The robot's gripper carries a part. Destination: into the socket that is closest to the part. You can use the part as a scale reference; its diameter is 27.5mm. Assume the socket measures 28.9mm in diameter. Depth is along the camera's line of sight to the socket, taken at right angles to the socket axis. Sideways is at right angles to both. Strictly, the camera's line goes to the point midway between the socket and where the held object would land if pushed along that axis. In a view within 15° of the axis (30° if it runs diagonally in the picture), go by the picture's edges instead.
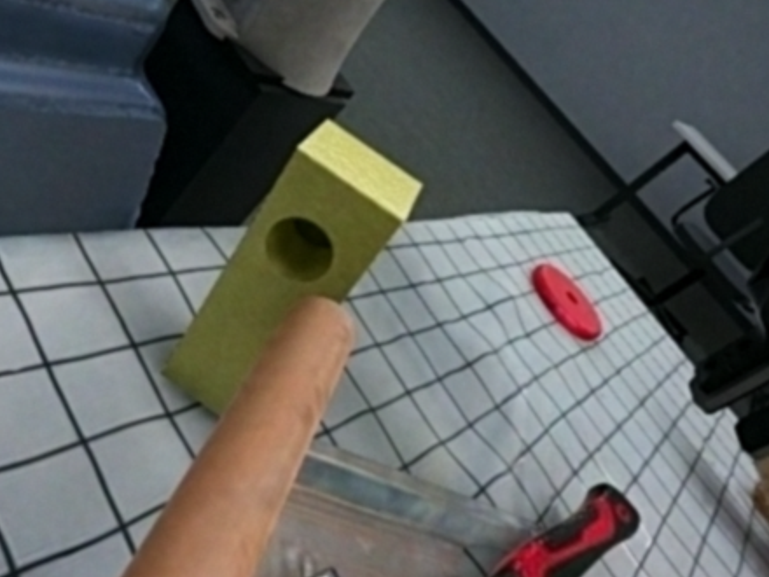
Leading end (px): [320, 327]
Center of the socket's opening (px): [298, 250]
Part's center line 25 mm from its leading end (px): [300, 364]
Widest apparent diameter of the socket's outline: 71 px
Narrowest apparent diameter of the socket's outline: 61 px
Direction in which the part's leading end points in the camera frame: [0.30, -0.45, 0.84]
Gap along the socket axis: 27.3 mm
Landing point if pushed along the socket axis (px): [339, 293]
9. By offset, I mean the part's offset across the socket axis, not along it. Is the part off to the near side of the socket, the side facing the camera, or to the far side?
far
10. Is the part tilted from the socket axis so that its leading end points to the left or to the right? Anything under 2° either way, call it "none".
none
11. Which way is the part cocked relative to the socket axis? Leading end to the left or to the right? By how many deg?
0.8° left
